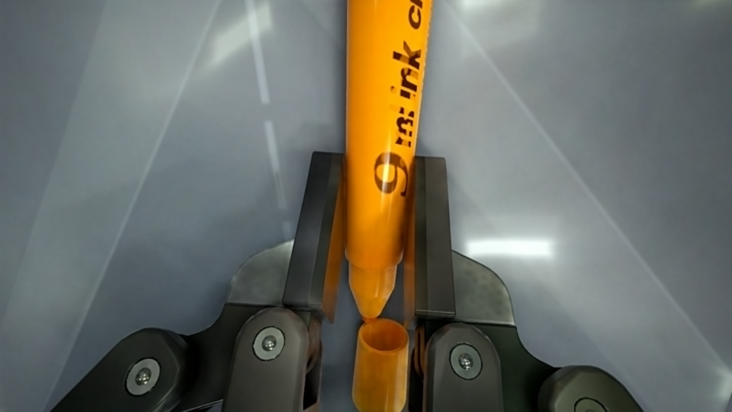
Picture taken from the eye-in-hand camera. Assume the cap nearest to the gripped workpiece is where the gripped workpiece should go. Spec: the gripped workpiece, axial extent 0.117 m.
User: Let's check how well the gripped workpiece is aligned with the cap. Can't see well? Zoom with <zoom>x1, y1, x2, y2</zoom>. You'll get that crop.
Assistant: <zoom>300, 230, 470, 400</zoom>
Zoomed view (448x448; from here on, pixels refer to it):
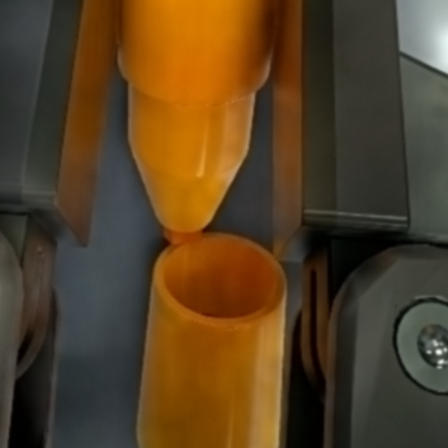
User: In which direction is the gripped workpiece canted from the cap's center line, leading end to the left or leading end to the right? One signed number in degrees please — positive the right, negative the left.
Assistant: 0
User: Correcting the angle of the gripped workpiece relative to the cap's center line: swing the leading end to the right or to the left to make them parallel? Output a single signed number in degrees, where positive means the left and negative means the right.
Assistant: 0
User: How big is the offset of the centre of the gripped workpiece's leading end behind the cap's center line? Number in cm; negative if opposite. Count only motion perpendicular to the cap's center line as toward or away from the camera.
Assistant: 0.33
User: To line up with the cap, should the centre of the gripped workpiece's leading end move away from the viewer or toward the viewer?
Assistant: Toward
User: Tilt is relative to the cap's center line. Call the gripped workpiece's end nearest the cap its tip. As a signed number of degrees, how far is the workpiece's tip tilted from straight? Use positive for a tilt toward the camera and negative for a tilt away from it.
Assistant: -5°
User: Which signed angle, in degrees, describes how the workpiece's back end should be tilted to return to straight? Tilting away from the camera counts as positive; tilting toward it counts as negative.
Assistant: +5°
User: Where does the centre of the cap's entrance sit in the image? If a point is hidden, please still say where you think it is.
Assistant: [219, 275]
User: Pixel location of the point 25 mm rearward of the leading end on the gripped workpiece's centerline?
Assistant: [197, 69]
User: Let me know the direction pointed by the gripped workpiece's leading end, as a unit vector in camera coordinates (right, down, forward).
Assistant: [-0.05, 0.92, 0.38]
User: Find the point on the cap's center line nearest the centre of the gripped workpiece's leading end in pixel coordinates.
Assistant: [220, 264]
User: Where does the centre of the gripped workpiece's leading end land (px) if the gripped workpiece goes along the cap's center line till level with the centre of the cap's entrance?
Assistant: [185, 253]
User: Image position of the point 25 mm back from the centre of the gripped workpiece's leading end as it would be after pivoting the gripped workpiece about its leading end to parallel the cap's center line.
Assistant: [196, 60]
